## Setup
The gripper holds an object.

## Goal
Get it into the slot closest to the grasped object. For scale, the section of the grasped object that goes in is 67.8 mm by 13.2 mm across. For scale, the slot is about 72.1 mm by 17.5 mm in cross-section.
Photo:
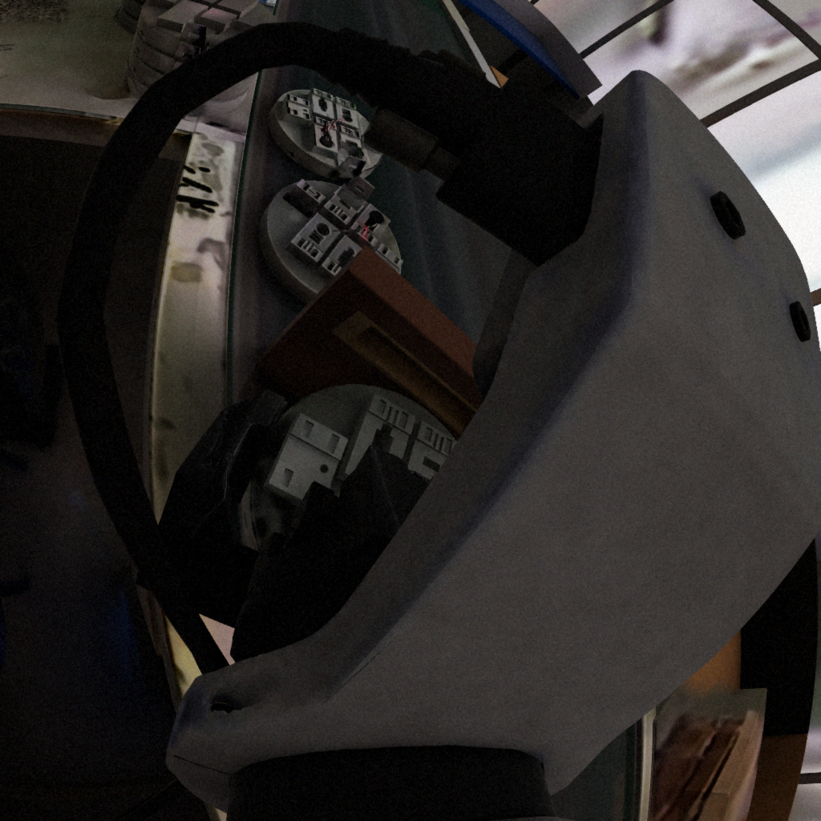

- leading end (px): (407, 406)
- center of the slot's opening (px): (421, 383)
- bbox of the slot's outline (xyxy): [348, 324, 488, 432]
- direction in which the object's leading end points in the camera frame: [0.24, -0.79, 0.57]
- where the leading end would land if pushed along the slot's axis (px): (410, 399)

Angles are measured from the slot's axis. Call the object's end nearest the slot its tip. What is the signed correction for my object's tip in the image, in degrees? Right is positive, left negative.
3.7°

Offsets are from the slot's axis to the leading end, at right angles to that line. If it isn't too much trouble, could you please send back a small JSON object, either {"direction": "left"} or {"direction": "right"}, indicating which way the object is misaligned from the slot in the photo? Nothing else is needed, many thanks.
{"direction": "left"}

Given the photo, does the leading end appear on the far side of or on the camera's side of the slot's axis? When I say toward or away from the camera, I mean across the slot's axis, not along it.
far side

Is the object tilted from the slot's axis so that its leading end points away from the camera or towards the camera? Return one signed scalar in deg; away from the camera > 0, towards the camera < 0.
2.0

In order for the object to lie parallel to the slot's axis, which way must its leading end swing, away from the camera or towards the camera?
towards

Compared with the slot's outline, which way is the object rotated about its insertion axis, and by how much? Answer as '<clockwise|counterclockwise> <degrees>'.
counterclockwise 6.9

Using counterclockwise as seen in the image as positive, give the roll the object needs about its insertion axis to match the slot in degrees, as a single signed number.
-6.9
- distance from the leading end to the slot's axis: 15 mm
